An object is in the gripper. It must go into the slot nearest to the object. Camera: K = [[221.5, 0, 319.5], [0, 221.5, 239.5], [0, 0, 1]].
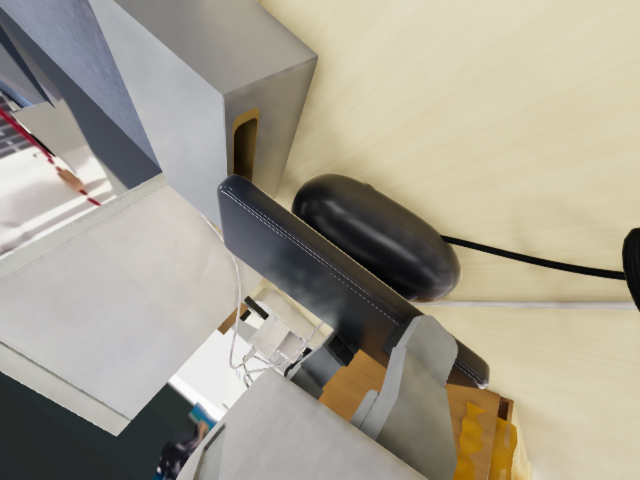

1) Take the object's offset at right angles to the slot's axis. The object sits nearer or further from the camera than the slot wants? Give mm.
Further, 6.3 mm.
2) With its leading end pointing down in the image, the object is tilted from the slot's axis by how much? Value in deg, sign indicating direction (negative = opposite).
4
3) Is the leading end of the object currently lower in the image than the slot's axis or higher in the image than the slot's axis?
Lower
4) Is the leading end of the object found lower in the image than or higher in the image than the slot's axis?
Lower
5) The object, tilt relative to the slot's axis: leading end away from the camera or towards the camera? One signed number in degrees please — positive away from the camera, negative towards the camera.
0
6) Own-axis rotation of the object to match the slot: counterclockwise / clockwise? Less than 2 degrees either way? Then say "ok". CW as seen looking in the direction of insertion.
ok
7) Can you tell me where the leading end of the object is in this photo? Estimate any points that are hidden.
(225, 215)
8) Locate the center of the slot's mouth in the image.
(243, 181)
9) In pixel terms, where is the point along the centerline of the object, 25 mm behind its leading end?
(262, 243)
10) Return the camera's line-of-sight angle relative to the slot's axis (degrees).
67
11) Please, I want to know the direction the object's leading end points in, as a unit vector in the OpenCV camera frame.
[-0.80, -0.60, -0.02]
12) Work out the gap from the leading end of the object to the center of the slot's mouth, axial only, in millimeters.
2.8
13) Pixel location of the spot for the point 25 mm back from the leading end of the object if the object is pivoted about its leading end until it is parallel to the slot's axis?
(260, 245)
